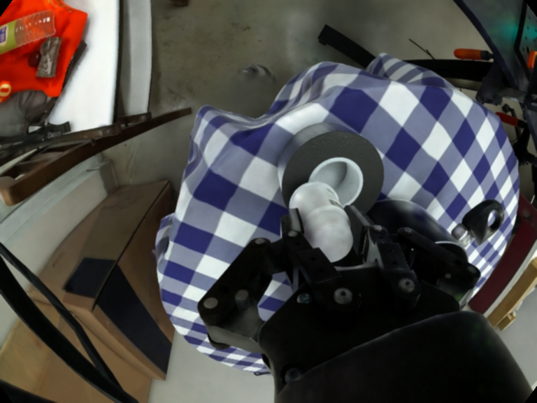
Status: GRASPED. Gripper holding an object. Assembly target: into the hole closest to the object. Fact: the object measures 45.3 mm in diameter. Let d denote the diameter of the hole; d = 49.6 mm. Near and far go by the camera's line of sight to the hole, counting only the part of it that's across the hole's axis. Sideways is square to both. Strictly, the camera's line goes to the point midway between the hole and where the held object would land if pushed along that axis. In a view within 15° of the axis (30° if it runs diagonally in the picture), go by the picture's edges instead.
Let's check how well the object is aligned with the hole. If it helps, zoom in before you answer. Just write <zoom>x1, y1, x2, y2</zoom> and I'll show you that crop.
<zoom>200, 130, 380, 310</zoom>
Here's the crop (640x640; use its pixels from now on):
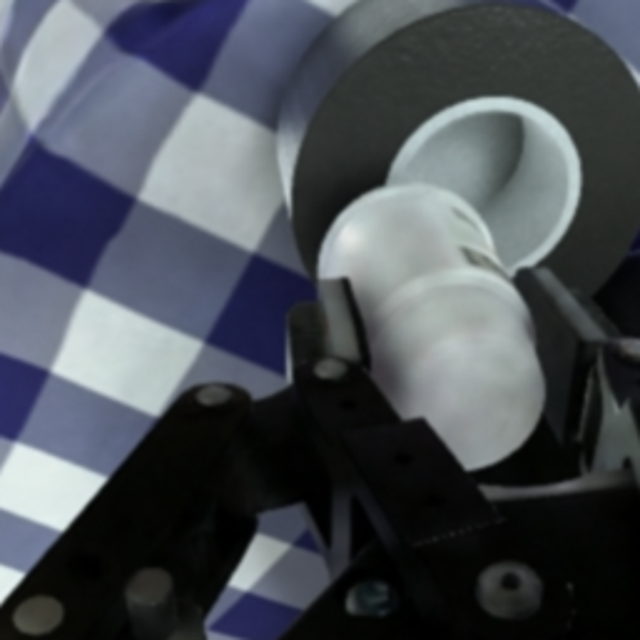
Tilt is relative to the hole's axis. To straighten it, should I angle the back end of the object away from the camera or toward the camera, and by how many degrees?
Away from the camera, 10 degrees
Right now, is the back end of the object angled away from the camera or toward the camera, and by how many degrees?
Toward the camera, 10 degrees
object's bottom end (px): [406, 268]
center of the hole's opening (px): [485, 197]
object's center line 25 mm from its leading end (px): [425, 307]
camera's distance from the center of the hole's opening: 21.9 cm
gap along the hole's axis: 16.2 mm
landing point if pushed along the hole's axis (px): [393, 237]
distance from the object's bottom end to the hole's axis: 27.4 mm
